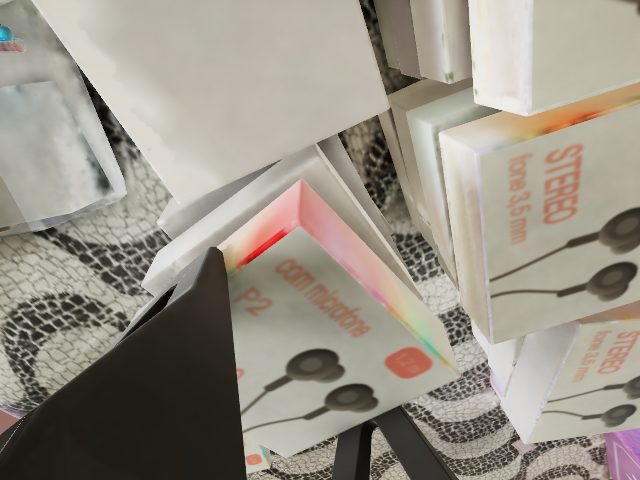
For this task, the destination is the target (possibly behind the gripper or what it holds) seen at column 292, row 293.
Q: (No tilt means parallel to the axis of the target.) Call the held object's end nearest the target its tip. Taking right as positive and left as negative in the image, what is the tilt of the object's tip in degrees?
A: 6°
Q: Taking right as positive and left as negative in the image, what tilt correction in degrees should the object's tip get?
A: -6°
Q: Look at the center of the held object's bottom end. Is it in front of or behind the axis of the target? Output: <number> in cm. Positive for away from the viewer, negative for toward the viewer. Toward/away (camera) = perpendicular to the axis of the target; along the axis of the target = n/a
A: +0.02
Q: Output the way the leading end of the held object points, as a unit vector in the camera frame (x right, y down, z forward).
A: [-0.02, -0.56, 0.83]
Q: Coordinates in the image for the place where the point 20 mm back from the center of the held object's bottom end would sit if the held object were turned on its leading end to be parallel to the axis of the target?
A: (298, 362)
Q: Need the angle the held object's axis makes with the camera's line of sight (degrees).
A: 46°
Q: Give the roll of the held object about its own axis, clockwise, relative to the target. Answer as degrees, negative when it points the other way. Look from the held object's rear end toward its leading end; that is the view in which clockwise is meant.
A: -6
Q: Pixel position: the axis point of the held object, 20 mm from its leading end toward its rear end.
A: (291, 366)
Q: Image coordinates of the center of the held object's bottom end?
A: (294, 317)
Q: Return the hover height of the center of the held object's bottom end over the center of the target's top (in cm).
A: 1.27 cm
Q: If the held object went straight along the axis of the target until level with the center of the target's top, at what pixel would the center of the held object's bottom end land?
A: (292, 294)
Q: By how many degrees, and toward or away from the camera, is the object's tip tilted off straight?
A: 5 degrees, toward the camera.
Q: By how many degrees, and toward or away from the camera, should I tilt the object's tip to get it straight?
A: 5 degrees, away from the camera.
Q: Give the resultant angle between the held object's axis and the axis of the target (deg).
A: 8°
